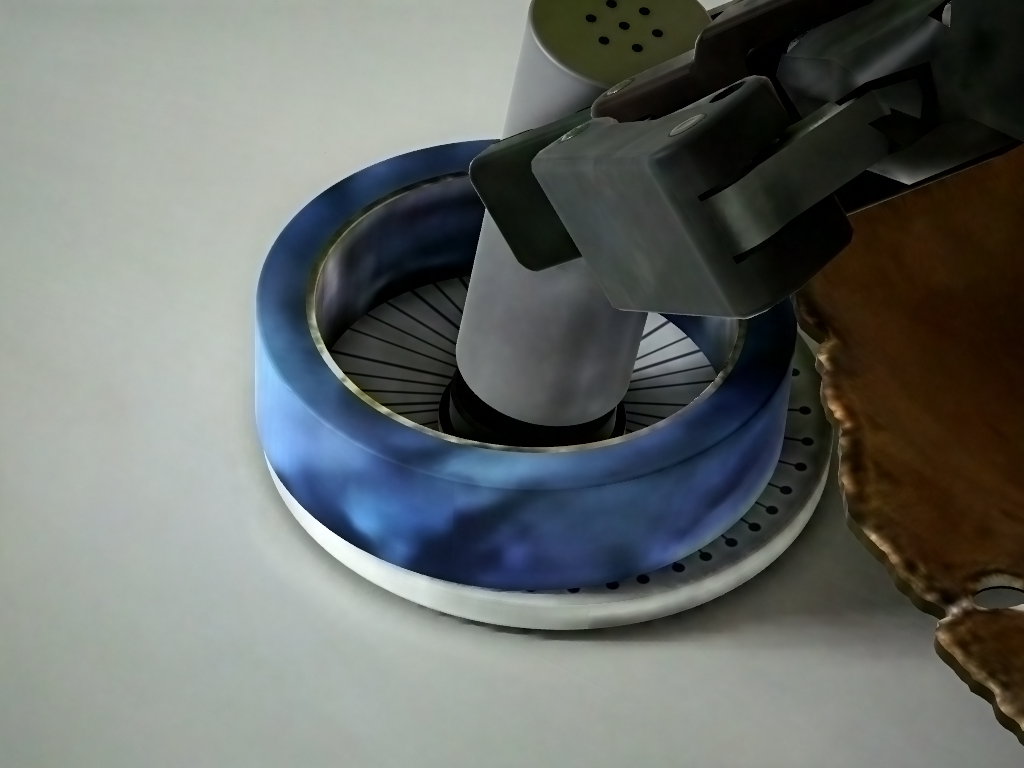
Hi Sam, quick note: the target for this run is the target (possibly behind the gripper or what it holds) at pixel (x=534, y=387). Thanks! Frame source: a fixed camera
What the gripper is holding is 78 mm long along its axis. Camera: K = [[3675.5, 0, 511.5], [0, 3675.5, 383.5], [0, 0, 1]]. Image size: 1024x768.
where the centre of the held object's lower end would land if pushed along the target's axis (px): [542, 374]
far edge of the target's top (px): [538, 331]
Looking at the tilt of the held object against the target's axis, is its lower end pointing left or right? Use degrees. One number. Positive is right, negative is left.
-6.7
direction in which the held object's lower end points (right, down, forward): [-0.16, 0.69, 0.71]
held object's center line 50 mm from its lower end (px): [593, 153]
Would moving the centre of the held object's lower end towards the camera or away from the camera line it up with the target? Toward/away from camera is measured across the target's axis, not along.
towards
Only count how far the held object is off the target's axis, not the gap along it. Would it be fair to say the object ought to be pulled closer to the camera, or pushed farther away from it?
pulled
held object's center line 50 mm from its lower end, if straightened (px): [559, 137]
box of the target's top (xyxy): [451, 332, 617, 443]
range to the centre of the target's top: 64.9 cm
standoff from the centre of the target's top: 3.2 mm
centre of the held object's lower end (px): [543, 361]
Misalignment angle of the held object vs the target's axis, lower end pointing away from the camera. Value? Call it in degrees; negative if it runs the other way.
3.7
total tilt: 7.7°
